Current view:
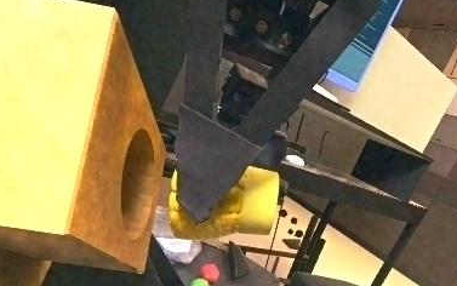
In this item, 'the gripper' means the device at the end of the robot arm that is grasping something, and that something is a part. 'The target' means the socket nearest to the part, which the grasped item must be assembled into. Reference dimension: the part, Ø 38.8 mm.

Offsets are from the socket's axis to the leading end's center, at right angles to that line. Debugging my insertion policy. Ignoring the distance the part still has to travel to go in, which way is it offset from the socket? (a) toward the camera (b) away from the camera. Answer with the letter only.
b
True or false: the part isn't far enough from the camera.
False
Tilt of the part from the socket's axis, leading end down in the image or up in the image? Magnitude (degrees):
1 degree down
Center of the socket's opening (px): [140, 185]
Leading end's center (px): [178, 190]
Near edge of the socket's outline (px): [121, 183]
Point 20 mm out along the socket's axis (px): [194, 194]
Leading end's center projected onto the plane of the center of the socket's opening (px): [148, 185]
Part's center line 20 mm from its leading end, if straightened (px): [227, 198]
